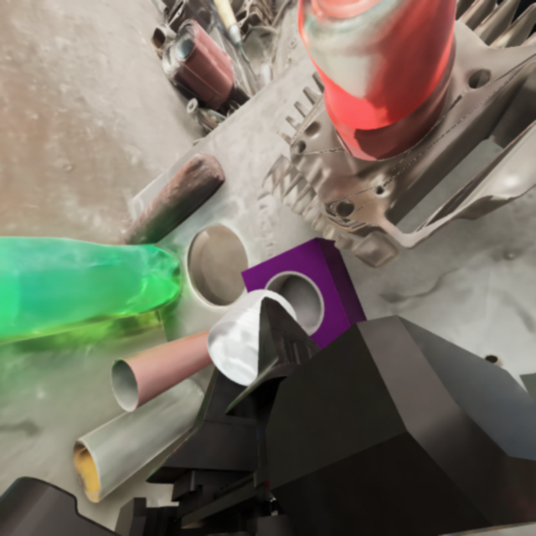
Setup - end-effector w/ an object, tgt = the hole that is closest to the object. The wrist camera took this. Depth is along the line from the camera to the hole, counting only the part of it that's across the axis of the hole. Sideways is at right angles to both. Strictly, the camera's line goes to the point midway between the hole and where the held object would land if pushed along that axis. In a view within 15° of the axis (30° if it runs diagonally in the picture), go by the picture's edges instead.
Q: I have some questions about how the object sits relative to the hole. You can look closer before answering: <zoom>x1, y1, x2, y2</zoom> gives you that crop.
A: <zoom>220, 210, 370, 360</zoom>
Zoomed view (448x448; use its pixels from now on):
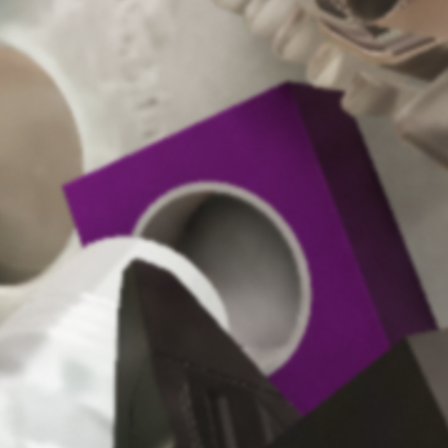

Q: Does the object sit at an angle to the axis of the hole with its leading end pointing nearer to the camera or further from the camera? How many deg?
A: further, 1°

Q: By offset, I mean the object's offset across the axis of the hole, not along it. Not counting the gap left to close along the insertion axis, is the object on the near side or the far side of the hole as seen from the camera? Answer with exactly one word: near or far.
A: far

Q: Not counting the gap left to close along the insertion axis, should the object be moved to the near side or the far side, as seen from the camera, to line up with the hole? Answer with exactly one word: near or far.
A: near

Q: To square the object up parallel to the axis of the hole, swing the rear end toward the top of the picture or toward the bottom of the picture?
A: up

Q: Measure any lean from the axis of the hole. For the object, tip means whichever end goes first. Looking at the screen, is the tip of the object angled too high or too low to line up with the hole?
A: Too high

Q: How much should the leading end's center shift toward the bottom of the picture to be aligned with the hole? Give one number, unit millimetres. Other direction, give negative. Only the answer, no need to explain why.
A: -1

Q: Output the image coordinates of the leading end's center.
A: (139, 321)

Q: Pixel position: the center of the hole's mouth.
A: (210, 284)

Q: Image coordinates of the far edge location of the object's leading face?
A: (72, 350)

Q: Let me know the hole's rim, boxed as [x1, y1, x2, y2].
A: [132, 191, 301, 377]

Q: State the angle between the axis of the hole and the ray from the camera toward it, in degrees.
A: 28°

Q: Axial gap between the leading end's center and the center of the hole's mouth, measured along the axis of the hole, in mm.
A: 14 mm

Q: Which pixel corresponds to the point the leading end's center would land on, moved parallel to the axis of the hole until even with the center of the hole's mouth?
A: (167, 308)

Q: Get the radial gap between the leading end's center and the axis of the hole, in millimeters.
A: 14 mm
